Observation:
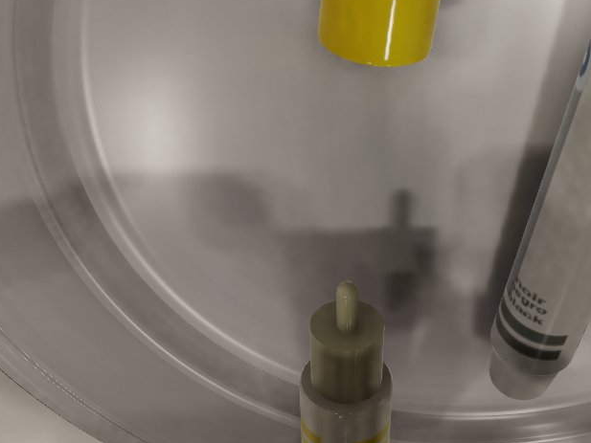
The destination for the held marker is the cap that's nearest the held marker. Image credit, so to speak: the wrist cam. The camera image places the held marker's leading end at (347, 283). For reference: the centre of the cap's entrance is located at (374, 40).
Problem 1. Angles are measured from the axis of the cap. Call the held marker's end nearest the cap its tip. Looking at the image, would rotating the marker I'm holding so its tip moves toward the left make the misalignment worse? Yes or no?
Yes
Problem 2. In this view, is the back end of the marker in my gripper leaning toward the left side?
No
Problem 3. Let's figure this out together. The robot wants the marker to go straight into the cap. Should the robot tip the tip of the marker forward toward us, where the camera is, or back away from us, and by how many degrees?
Back away from us, 2 degrees.
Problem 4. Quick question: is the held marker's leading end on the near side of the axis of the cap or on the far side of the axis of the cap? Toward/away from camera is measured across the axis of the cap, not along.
Near side
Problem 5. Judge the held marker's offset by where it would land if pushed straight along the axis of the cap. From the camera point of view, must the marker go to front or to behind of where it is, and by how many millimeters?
To behind, 9 mm
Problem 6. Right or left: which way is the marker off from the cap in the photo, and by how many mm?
Right, 1 mm
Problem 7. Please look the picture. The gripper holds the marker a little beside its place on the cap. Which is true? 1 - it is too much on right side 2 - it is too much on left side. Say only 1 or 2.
1
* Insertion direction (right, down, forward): [0.11, -0.77, -0.62]
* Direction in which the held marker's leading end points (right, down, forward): [0.01, -0.77, -0.64]
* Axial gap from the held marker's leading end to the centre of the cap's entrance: 32 mm
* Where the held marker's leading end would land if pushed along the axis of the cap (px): (379, 75)
